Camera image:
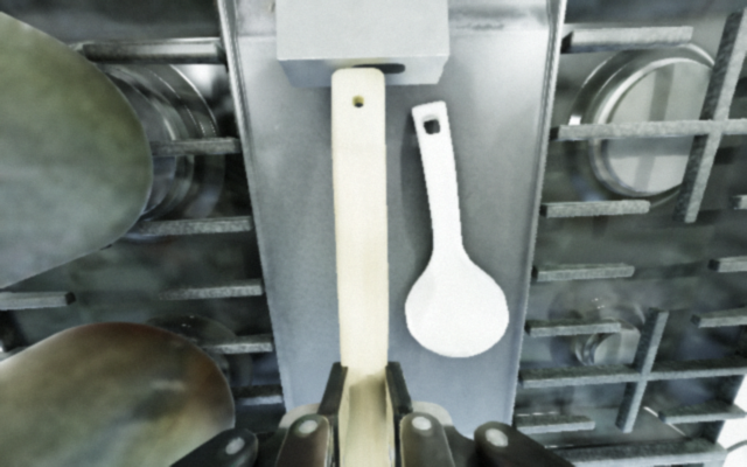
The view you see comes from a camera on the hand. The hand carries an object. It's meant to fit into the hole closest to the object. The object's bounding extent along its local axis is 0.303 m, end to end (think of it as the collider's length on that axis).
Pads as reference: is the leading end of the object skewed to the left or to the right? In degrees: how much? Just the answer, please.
left, 0.9 degrees
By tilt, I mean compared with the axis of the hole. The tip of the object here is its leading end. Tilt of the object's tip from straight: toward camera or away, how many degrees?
Away, 4.8°
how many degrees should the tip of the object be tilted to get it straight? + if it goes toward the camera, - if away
+4.8°
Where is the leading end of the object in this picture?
x=357, y=72
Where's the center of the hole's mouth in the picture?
x=378, y=69
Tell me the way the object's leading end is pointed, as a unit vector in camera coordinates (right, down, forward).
[-0.04, -0.99, 0.12]
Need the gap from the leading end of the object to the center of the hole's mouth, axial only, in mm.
2.0 mm
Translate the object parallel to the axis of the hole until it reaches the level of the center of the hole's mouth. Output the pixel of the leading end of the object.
x=357, y=68
